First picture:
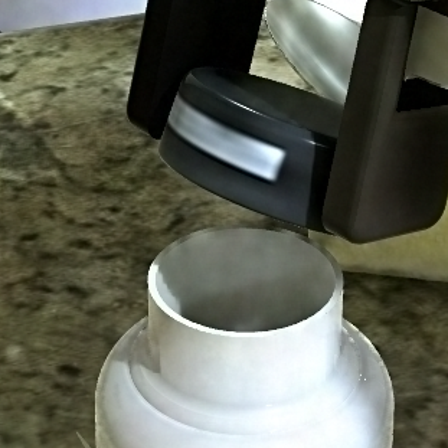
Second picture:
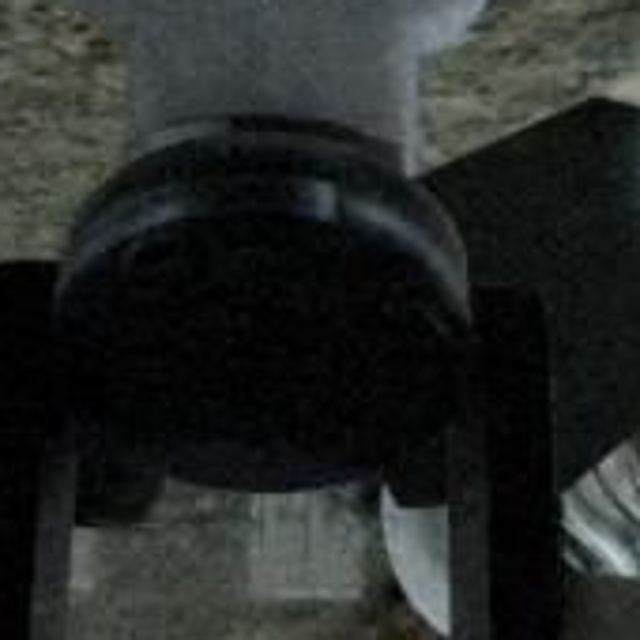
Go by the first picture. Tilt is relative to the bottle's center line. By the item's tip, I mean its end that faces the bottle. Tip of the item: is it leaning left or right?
Left.
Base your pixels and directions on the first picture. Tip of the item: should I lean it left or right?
Right.
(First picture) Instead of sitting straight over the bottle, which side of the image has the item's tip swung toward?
Left
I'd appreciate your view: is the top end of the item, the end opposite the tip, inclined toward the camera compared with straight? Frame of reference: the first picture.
No
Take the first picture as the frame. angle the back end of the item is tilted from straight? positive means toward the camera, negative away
-20°
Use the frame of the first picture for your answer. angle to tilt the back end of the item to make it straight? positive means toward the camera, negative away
+20°
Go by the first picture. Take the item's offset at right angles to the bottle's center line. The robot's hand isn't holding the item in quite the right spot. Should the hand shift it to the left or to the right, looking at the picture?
It should shift it to the left.
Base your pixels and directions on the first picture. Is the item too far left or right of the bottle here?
right
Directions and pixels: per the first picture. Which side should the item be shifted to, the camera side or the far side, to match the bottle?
The camera side, 4.6 mm.
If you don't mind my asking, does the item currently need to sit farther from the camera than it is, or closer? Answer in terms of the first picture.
closer
